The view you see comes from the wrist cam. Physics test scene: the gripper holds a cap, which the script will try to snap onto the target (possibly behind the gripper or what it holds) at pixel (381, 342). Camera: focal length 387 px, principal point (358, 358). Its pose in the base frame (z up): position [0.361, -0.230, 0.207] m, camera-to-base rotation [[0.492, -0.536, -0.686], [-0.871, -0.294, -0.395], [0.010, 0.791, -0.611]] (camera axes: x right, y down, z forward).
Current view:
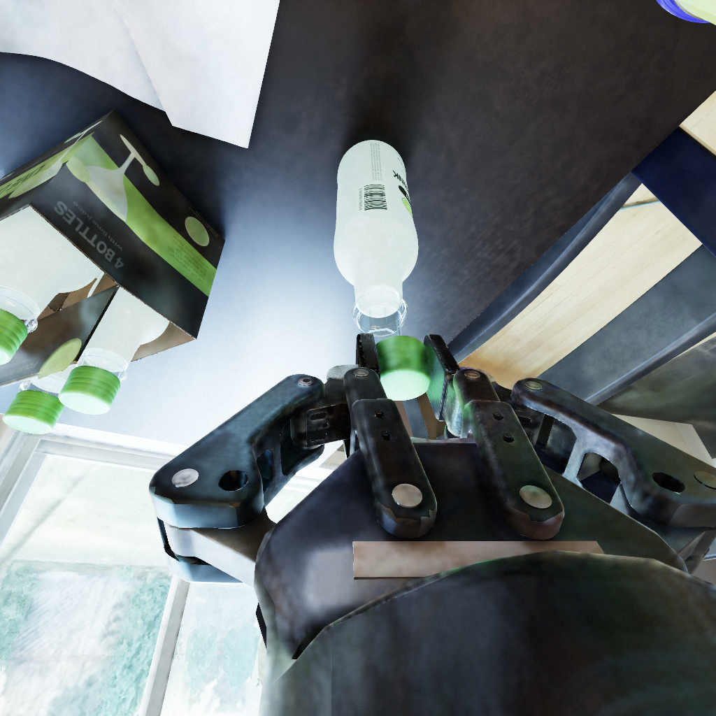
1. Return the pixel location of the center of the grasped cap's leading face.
(398, 353)
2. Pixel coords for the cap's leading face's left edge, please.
(369, 355)
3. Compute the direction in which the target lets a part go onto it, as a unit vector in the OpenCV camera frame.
[-0.01, -0.79, 0.61]
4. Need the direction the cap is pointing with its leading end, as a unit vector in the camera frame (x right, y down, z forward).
[-0.02, -0.79, 0.61]
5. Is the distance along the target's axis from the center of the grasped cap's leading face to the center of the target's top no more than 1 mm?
No
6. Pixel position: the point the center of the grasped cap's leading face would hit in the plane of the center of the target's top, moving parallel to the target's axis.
(396, 335)
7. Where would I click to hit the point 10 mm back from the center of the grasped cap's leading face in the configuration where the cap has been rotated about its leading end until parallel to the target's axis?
(399, 371)
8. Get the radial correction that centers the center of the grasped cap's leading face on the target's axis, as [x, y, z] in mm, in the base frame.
[-7.2, 3.6, 0.0]
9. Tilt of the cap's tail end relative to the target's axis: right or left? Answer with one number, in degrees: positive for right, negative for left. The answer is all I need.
0
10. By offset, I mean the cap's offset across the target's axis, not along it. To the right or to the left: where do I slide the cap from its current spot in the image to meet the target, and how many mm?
To the left, 7.2 mm
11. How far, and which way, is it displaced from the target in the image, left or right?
7.2 mm right
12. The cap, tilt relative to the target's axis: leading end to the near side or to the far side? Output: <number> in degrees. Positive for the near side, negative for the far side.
0
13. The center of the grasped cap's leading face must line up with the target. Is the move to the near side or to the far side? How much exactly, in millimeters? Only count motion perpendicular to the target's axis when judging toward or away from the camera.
Far side, 3.7 mm
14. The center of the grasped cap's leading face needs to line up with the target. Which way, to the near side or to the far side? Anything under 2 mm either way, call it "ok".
Far side
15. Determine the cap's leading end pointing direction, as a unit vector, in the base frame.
[-0.01, 0.00, -1.00]
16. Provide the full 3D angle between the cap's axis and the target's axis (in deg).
1 degree
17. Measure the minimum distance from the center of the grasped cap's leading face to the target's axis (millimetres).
8.1 mm
